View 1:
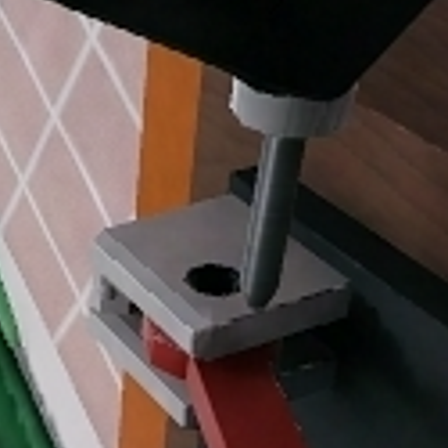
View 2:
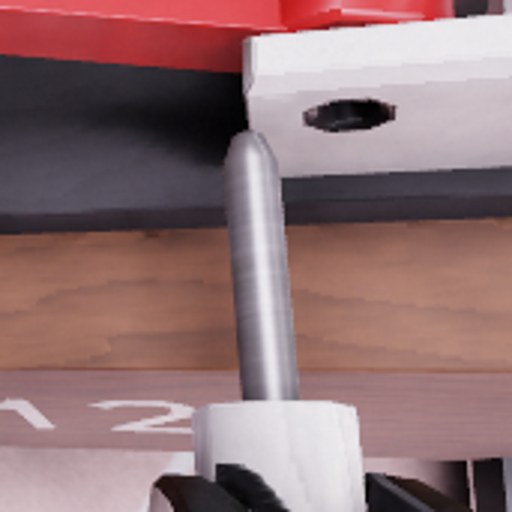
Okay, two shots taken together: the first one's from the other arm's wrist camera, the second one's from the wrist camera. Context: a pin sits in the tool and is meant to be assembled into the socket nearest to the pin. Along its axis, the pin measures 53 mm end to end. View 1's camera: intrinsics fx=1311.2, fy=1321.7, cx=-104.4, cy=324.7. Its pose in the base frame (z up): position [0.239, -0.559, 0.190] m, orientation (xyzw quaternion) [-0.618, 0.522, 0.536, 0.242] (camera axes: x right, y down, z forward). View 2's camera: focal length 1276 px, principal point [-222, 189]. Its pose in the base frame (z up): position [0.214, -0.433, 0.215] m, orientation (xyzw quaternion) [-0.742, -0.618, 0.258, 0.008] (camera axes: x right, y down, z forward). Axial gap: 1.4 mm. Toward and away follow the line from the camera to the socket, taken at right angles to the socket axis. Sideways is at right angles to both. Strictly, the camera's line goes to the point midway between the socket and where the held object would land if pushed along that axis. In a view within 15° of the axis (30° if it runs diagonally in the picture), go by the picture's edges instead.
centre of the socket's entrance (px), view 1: [215, 280]
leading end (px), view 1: [255, 305]
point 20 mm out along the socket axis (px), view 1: [231, 149]
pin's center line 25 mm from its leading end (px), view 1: [287, 126]
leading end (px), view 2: [247, 133]
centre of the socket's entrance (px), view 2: [348, 115]
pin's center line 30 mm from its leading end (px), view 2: [275, 451]
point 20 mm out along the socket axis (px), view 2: [361, 323]
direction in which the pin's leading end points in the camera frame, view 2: [0.02, -0.96, 0.27]
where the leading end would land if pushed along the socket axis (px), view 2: [247, 120]
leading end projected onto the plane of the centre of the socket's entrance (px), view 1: [253, 314]
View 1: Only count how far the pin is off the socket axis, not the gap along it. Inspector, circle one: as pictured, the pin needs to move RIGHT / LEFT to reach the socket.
Left
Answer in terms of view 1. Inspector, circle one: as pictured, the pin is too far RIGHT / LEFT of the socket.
Right
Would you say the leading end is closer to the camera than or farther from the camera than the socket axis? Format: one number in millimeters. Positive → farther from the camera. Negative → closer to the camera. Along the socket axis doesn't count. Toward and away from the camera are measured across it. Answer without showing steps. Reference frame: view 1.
-7.1
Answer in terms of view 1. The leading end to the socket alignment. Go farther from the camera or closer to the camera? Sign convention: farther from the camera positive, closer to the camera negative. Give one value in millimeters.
+7.1
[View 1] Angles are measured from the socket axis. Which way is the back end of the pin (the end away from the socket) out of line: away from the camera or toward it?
Away from the camera
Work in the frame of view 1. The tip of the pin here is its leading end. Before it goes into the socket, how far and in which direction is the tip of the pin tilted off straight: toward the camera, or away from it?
4.8° toward the camera
